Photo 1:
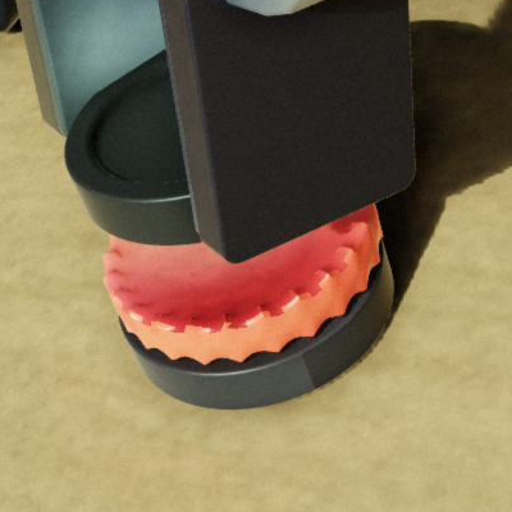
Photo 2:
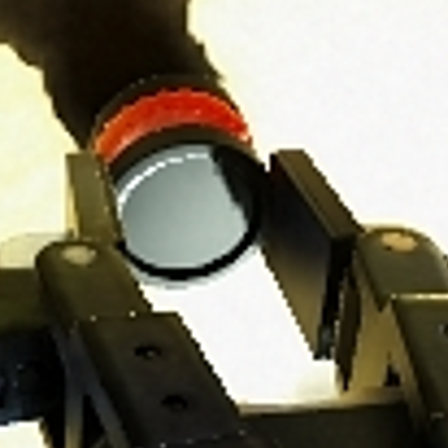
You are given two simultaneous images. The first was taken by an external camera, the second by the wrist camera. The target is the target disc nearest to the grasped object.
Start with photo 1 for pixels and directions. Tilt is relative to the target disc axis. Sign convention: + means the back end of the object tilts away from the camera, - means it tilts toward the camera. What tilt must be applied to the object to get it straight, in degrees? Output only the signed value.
-2
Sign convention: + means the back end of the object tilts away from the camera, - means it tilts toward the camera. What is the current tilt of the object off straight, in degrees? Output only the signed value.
+2
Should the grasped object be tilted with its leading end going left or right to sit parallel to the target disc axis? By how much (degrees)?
1 deg right
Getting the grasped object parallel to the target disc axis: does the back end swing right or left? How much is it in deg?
1 deg left
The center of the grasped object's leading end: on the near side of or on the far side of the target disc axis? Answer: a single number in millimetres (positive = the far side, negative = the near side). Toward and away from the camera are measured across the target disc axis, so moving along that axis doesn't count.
2
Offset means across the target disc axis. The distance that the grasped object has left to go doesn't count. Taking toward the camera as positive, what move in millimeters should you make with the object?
2 mm
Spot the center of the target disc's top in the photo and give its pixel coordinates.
(229, 227)
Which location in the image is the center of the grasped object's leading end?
(216, 152)
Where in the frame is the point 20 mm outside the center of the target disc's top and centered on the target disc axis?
(176, 92)
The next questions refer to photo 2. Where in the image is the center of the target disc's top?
(177, 178)
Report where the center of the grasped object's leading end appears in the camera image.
(182, 198)
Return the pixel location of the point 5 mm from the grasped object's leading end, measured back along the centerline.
(187, 215)
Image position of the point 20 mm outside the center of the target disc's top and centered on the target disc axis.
(198, 245)
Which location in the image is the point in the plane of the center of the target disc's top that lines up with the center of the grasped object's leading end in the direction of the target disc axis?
(173, 168)
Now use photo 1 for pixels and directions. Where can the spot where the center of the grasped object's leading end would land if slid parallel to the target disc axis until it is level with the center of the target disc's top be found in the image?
(240, 213)
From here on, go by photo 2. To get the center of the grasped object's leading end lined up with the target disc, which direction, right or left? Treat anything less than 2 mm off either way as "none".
none
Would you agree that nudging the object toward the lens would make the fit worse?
Yes
